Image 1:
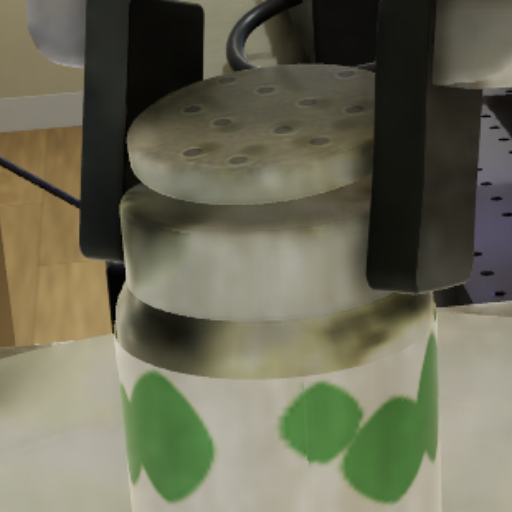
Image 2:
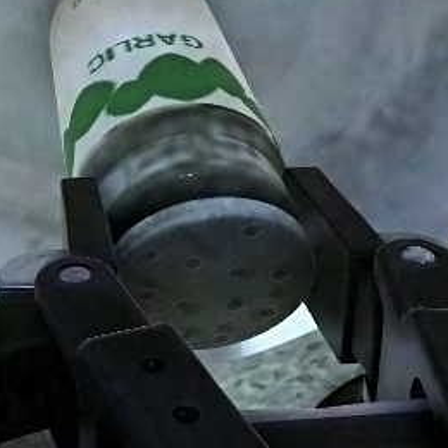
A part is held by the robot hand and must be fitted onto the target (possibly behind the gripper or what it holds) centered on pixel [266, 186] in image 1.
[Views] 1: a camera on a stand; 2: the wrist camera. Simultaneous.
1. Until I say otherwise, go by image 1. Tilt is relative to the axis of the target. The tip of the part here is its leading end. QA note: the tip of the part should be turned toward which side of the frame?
Left
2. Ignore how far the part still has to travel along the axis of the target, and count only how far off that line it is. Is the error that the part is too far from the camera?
Yes
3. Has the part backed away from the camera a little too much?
Yes
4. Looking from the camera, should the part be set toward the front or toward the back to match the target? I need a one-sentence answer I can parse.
It should be set toward the front.
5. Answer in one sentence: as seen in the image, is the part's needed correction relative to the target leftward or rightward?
Its needed correction is leftward.
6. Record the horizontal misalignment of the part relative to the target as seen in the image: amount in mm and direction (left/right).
0.9 mm right
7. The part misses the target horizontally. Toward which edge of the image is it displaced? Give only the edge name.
right
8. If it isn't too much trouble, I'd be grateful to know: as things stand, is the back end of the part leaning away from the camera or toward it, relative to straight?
Toward
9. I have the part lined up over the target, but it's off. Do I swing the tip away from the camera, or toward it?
Toward the camera.
